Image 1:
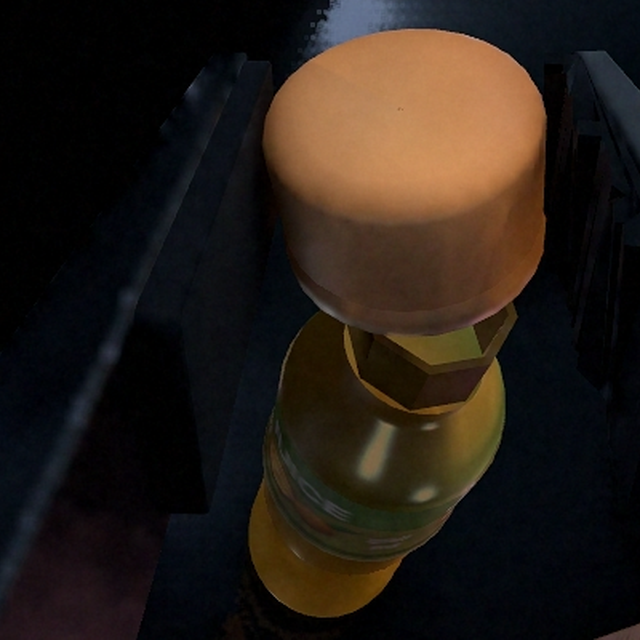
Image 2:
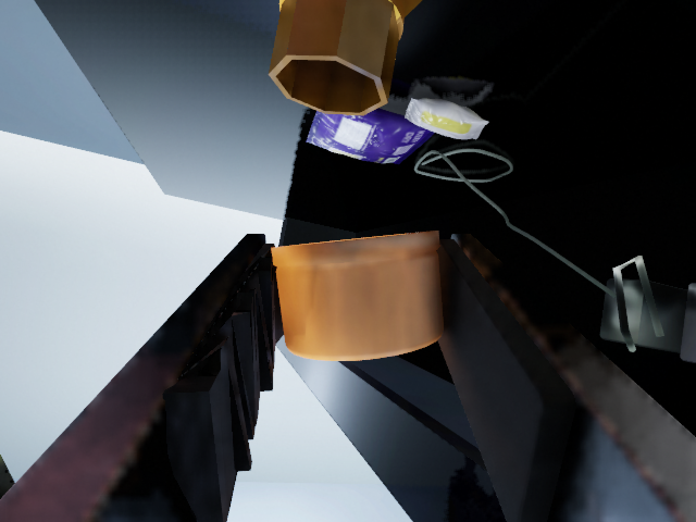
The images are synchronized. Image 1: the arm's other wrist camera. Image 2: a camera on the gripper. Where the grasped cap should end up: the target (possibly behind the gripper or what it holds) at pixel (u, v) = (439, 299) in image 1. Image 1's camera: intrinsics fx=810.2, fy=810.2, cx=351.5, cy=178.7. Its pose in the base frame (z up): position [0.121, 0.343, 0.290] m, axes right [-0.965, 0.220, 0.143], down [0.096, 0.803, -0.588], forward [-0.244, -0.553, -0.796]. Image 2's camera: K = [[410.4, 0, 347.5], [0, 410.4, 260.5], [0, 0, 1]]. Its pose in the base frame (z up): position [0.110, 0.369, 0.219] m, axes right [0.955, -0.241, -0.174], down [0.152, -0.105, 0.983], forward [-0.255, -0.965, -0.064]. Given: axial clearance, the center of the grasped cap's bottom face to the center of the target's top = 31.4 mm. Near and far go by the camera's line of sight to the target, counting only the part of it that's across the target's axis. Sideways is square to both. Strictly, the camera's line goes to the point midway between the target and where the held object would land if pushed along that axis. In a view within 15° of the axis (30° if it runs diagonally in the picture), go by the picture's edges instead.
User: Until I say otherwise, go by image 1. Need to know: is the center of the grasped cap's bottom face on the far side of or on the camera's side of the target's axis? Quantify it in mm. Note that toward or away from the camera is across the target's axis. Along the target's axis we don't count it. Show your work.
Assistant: Image 1: leading end at [413, 227], target at [439, 299]
Image 2: leading end at [354, 239], target at [328, 89]
Let g be the gap along the axis, d the offset away from image 1's camera, and s the offset to the right in image 1
s ≈ -7.1 mm
In image 1 it looks 6.3 mm out along the axis: 0.52 g + 0.85 d + 0.04 s = 6.3
In image 2 it looks 24.4 mm out along the axis: 0.9 g + 0.42 d - 0.11 s = 24.4
Solving: g = 31.7 mm, d = -11.6 mm
=> Camera's side, 11.6 mm

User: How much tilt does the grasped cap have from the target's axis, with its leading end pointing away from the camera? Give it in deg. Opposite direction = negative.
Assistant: -1

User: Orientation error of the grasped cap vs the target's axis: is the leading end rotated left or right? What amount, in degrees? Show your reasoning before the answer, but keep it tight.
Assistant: Leading end at [413, 227]
10 mm back along its center line: [407, 169]
If it were straight, that would be at [432, 178]
The difference has a component of 26.7 px left
At about 8.97 px/mm, that's 26.7 / 8.97 = 3.0 mm
Its back end leans asin(3.0 / 10) = 17° that way, so its leading end points right
=> Right, 17°
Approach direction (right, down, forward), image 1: [-0.14, 0.59, 0.80]
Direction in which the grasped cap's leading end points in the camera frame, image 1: [0.13, 0.69, 0.72]
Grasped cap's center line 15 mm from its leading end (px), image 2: [362, 317]
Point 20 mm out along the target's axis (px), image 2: [311, 181]
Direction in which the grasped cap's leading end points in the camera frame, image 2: [-0.10, -0.99, -0.06]
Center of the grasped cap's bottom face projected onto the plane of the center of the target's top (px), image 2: [382, 79]
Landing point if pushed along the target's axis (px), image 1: [371, 339]

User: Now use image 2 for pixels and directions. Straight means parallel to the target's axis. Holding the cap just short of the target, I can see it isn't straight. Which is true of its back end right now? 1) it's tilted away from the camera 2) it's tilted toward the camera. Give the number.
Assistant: 1

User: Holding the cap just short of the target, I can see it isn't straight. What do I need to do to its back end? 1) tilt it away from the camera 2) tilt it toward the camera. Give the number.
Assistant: 2
